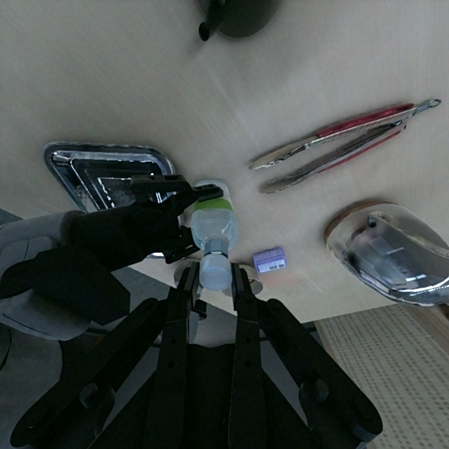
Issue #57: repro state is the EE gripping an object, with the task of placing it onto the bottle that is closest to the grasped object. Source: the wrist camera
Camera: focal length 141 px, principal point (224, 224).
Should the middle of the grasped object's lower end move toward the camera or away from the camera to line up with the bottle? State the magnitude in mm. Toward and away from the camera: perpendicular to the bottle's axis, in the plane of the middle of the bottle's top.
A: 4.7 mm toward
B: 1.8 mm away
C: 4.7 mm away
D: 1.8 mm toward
A
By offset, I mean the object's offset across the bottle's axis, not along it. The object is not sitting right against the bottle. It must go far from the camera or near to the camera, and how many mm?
Near to the camera, by 4.7 mm.
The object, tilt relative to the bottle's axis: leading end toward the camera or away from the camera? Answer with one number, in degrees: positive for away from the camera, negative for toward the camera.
14.8
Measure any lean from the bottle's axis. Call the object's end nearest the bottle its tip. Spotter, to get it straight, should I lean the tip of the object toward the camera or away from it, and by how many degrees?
Toward the camera, 14.8°
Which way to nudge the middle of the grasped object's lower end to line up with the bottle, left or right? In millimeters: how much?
Right, 0.8 mm
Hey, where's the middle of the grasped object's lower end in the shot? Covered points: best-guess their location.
(215, 265)
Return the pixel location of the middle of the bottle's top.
(216, 258)
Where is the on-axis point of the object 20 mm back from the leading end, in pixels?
(214, 280)
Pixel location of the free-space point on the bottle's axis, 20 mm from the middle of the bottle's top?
(215, 275)
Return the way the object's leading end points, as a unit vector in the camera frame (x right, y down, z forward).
[-0.02, -0.43, 0.90]
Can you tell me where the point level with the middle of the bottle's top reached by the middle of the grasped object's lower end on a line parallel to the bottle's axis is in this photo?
(215, 261)
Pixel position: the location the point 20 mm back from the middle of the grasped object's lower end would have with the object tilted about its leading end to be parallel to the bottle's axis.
(214, 283)
